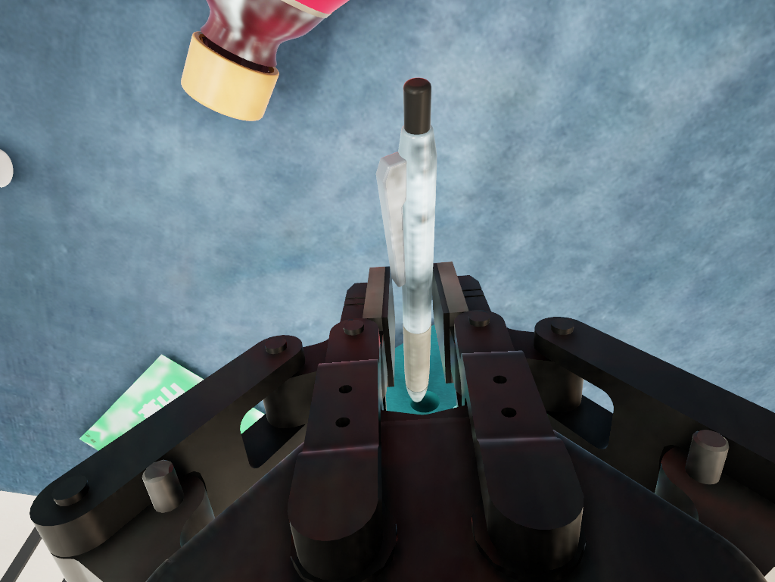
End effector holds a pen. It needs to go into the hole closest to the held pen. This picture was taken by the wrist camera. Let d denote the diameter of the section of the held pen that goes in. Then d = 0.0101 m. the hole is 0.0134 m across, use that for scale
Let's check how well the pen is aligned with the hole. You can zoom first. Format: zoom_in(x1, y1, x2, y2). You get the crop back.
zoom_in(370, 290, 500, 420)
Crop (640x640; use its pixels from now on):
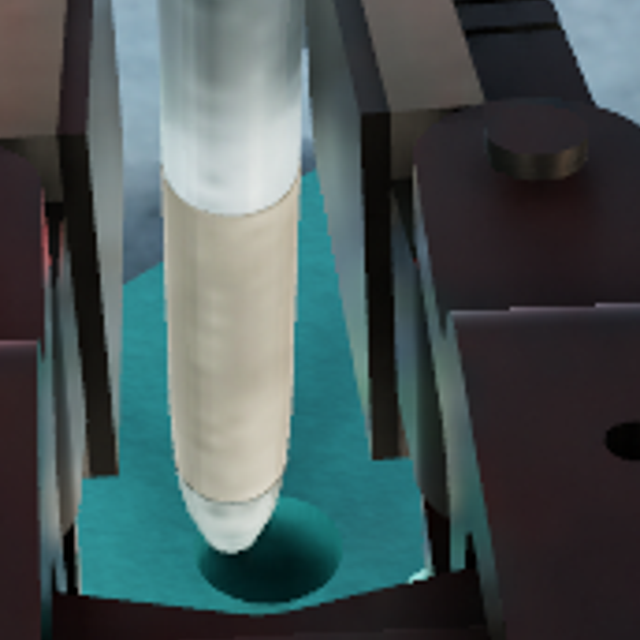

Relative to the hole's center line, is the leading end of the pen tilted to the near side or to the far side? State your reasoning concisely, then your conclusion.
If it were straight, the pen would be seen about 45° from end-on
It's seen about 29° from end-on
Its rear end leans 45 - 29 = 16° to the near side, so its leading end points to the far side
Answer: Far side

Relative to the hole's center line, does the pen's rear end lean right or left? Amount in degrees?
2° right

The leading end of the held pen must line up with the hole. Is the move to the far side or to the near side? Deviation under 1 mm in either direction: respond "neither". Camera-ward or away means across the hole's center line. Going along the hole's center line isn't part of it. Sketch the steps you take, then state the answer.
Leading end at [230, 530], hole at [268, 548]
Gap along the axis ≈ 1.8 mm
Pushed straight in, it lands at [231, 545]
Its miss has a component of 4.6 px to the far side
Scale that way ≈ 8.11 px/mm
Offset = 4.6 / 8.11 = 0.6 mm
Answer: neither

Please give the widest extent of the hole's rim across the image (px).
149

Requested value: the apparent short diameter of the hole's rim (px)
109

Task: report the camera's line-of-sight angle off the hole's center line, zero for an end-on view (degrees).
45

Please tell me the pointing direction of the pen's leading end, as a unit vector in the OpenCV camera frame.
[0.04, 0.65, 0.76]

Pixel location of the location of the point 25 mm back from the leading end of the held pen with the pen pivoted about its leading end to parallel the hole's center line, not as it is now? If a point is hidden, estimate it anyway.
[216, 316]

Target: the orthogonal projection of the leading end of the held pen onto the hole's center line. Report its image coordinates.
[267, 533]
